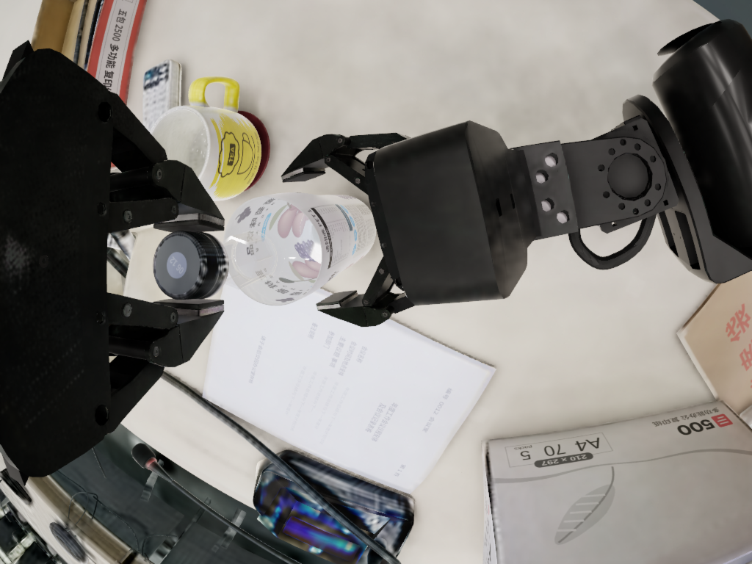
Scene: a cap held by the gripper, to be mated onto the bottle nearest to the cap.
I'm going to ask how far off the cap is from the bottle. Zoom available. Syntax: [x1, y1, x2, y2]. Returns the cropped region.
[140, 170, 290, 320]
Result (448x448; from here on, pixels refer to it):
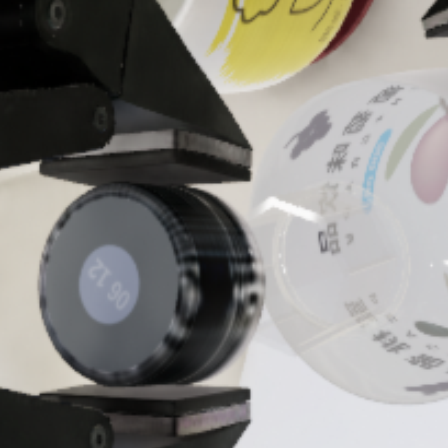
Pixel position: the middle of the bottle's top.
(282, 278)
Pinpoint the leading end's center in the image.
(183, 285)
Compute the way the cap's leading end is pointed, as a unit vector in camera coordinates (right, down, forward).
[0.11, -0.03, 0.99]
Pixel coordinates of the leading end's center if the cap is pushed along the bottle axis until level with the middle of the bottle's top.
(214, 275)
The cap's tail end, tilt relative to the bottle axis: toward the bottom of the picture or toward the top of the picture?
Up
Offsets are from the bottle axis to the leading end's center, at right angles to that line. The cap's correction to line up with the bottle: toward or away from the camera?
Toward
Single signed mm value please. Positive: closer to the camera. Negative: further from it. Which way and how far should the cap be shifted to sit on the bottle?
13.4
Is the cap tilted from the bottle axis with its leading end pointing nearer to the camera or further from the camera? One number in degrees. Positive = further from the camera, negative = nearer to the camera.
8.1
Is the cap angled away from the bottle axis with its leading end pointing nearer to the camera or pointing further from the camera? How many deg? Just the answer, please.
8.1 deg further
